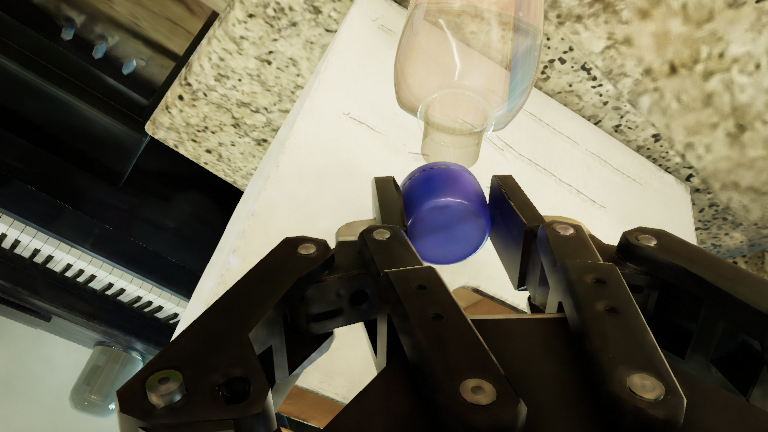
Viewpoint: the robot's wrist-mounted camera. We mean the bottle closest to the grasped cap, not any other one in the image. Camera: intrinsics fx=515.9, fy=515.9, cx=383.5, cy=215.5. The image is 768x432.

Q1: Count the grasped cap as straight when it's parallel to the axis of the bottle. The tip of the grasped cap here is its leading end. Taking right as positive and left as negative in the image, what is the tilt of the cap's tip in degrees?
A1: -14°
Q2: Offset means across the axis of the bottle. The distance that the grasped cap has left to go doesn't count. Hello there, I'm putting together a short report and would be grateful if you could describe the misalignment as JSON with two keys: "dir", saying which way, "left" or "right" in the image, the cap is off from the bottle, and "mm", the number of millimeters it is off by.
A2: {"dir": "left", "mm": 1.6}
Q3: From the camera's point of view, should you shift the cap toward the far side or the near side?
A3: The far side
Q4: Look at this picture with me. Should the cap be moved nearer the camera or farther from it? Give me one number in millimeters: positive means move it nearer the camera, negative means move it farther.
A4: -6.0 mm
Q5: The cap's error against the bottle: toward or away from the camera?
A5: Toward
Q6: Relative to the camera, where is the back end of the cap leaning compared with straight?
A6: Toward the camera
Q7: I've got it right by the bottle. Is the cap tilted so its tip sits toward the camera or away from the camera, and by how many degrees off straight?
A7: Tip away from the camera, 18°
